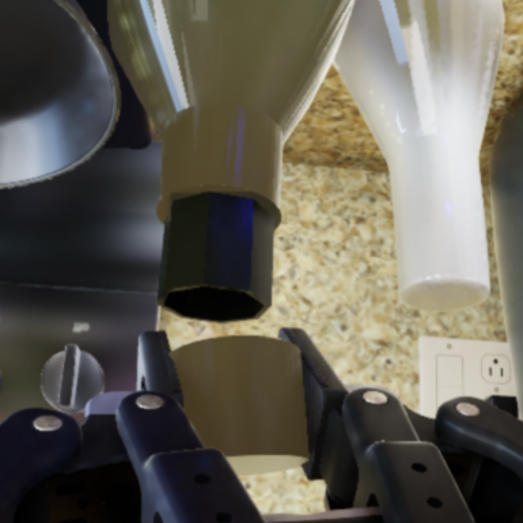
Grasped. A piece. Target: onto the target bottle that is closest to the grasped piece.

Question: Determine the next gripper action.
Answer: Tilt the piece's tail end 8 deg to the left and 3 deg away from the viewer, pivoting on its leading end. Move the piece 5.1 mm to the left and 4.8 mm toward the viewer. Then push it straight on.
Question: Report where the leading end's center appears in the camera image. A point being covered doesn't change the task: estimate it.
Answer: (231, 357)
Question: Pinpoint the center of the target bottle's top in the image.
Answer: (213, 305)
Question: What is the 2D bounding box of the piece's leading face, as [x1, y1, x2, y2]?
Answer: [162, 334, 300, 376]
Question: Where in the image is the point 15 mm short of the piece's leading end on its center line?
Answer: (235, 421)
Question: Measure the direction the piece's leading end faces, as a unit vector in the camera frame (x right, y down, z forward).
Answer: [-0.01, -0.93, 0.37]
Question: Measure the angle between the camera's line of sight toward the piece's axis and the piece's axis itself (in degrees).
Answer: 73 deg
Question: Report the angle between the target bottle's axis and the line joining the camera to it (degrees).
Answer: 71 deg
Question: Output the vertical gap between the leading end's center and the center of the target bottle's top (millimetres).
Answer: 10.7 mm
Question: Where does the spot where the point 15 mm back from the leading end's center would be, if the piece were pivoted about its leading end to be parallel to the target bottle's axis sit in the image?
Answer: (226, 421)
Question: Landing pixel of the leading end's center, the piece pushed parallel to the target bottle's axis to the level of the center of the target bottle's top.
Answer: (234, 313)
